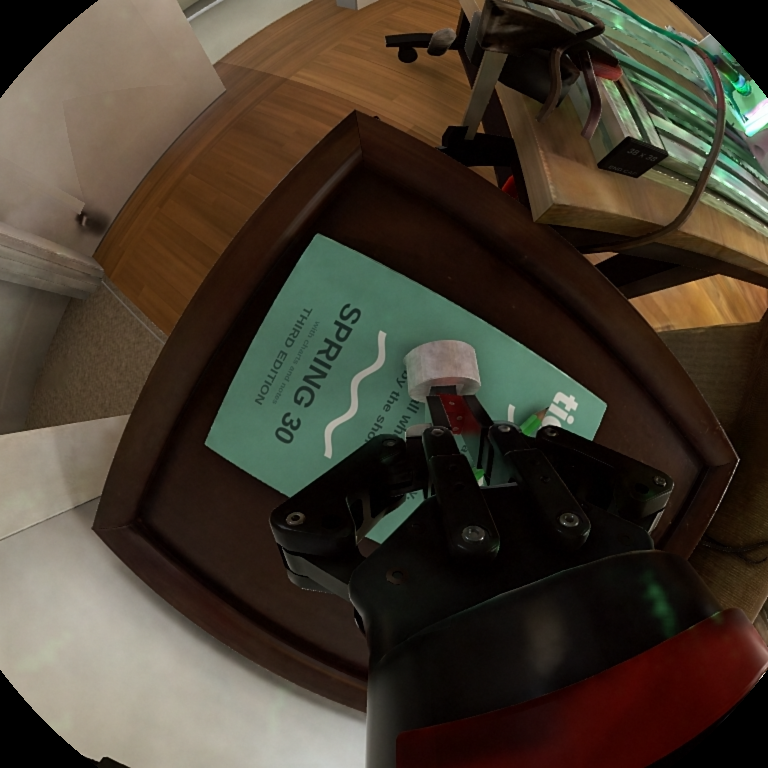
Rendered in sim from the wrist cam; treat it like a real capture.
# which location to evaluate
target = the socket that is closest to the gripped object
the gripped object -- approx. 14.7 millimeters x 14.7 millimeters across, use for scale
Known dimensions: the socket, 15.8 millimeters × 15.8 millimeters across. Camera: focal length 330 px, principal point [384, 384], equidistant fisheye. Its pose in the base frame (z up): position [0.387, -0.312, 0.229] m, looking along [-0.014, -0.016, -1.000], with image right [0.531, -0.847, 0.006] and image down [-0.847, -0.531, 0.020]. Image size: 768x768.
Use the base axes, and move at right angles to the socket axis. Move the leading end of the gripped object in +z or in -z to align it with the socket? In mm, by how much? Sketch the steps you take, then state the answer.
Move right ≈ 0.1 mm, along [0.62, -0.76, 0.18]
Move away from the camera ≈ -9.0 mm, along [-0.21, -0.39, -0.90]
z: 0.1 × 0.18 + -9.0 × -0.9 = 8.1 mm
=> 8.1 mm +z
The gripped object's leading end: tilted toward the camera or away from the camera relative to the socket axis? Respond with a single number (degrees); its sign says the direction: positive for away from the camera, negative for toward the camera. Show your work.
If it were straight, the gripped object would be seen about 72° from end-on
It's seen about 41° from end-on
Its back end leans 72 - 41 = 31° toward the camera, so its leading end points away from the camera
=> 31
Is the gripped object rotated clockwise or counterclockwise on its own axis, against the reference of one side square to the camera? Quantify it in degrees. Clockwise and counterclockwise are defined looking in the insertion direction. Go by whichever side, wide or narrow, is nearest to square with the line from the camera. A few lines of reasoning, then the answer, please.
Across its leading end, its midline runs from [432, 403] to [459, 406]
Square to the camera, that would run from [432, 408] to [459, 401]
So it's rolled about 25° clockwise
=> 25 degrees clockwise
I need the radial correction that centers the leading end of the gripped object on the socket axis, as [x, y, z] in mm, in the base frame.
[2.0, 3.4, 8.1]
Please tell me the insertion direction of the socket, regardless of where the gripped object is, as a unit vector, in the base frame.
[0.75, 0.52, -0.41]
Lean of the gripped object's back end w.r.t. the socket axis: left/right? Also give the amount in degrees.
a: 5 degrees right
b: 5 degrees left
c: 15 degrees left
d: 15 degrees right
a
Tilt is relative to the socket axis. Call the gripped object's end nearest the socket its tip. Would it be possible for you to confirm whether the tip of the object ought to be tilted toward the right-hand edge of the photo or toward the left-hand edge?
It ought to be tilted toward the right-hand edge.
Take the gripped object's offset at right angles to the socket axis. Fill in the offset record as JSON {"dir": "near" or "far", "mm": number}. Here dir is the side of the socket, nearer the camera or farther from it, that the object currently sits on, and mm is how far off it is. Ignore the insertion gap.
{"dir": "far", "mm": 9.0}
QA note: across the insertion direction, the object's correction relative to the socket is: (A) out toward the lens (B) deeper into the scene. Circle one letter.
A
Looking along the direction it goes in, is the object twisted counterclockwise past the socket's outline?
No.
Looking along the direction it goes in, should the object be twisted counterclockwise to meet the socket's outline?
Yes.
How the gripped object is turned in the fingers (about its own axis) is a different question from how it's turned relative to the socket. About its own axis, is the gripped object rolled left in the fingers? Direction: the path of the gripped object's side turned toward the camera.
no
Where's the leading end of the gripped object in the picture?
[446, 404]
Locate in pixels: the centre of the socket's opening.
[444, 391]
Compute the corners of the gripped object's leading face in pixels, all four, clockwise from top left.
[436, 392], [462, 395], [455, 416], [429, 414]
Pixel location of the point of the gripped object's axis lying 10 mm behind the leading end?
[449, 417]
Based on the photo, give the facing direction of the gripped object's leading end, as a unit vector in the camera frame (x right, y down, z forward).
[-0.01, -0.59, 0.81]
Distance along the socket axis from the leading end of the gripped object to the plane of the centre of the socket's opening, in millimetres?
4.3 mm
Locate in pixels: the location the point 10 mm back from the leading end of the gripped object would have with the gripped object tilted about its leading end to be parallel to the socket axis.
[448, 422]
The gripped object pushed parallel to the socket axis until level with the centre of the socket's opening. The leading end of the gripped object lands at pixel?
[445, 397]
